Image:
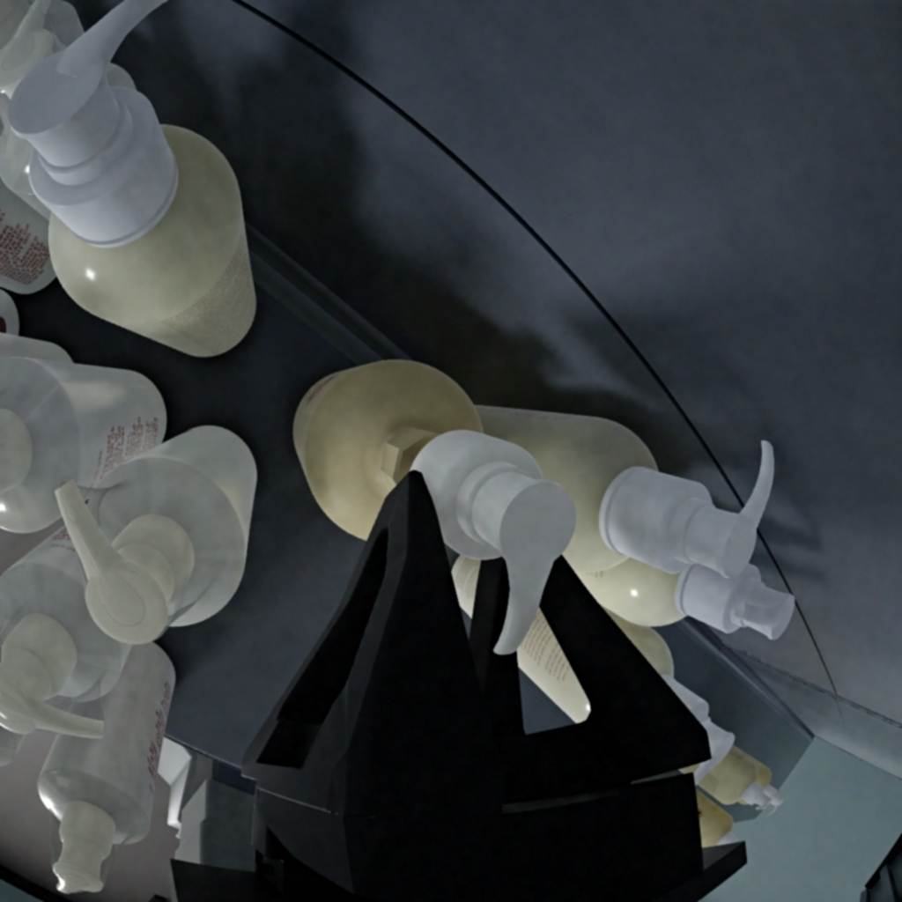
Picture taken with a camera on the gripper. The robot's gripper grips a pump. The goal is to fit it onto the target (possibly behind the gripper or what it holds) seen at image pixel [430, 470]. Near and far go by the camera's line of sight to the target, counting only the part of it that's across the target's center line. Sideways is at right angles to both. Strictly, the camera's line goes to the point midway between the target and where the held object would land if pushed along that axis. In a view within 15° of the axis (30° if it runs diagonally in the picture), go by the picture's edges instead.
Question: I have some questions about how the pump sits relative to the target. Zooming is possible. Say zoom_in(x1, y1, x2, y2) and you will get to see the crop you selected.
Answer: zoom_in(370, 350, 610, 590)
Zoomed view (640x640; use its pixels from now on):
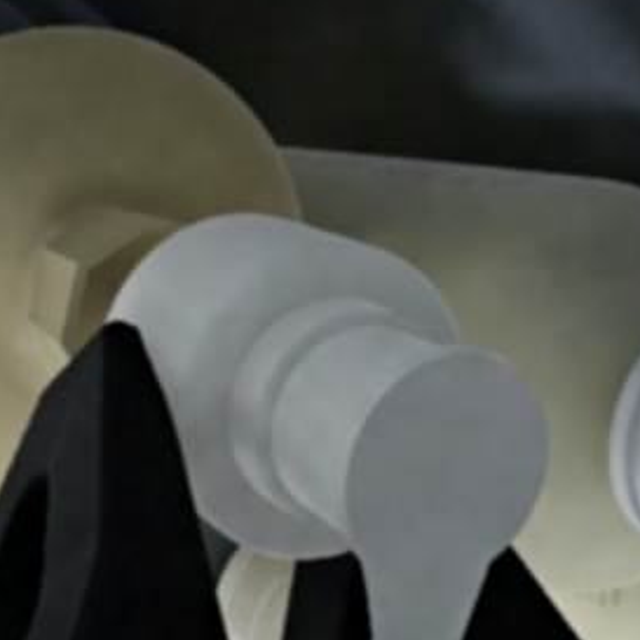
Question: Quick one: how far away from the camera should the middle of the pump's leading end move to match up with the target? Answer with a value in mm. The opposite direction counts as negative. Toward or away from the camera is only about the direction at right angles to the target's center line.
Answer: -1.8
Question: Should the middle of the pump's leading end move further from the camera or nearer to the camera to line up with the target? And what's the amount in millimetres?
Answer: 1.8 mm nearer
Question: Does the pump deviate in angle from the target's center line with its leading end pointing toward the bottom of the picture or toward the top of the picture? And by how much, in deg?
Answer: 1 degree up
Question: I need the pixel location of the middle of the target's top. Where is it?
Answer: [159, 320]
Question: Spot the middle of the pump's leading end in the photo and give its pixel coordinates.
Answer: [239, 357]
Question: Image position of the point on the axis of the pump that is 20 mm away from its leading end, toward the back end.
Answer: [329, 406]
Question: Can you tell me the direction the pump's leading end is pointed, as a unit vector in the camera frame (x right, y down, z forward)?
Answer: [-0.37, -0.14, 0.92]
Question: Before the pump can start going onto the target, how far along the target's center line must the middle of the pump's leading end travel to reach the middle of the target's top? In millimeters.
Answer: 19.2 mm
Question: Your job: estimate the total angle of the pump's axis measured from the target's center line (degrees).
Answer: 1
